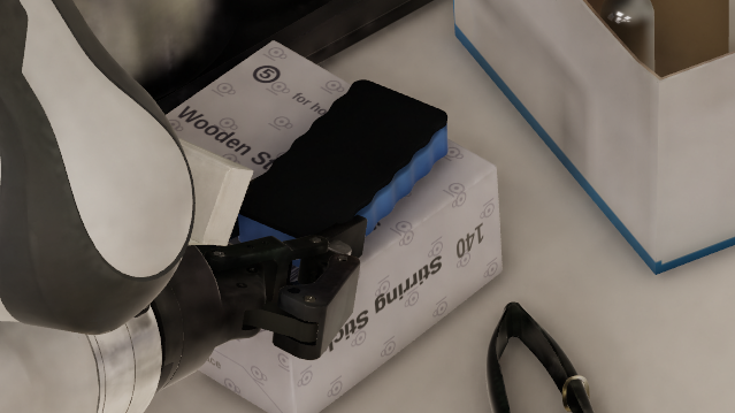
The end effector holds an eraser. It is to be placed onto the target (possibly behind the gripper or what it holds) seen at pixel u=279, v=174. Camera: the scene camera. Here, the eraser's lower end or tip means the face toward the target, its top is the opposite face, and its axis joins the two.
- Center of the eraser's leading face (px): (344, 194)
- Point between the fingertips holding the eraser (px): (315, 214)
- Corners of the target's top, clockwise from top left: (61, 185), (273, 37), (496, 164), (285, 322)
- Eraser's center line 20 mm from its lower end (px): (342, 162)
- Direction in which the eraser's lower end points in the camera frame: [0.04, 0.76, 0.65]
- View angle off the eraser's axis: 48.4 deg
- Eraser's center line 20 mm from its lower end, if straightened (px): (342, 161)
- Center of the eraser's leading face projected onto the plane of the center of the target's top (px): (344, 197)

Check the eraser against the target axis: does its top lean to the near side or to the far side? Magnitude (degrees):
Near side, 0.6 deg

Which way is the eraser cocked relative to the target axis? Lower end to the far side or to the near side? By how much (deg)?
Far side, 0.6 deg

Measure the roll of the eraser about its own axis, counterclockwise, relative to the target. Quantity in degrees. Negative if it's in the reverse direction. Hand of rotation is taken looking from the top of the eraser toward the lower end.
9.1

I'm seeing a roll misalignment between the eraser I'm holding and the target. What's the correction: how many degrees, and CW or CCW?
9.1° CW

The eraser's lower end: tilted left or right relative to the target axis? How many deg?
Right, 0.1 deg

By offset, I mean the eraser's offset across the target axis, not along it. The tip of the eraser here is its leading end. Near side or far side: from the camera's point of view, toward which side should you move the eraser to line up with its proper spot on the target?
Far side

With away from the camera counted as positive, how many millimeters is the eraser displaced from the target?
-19.6 mm

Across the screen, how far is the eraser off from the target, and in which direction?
29.6 mm to the right

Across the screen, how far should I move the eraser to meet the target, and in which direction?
29.6 mm to the left
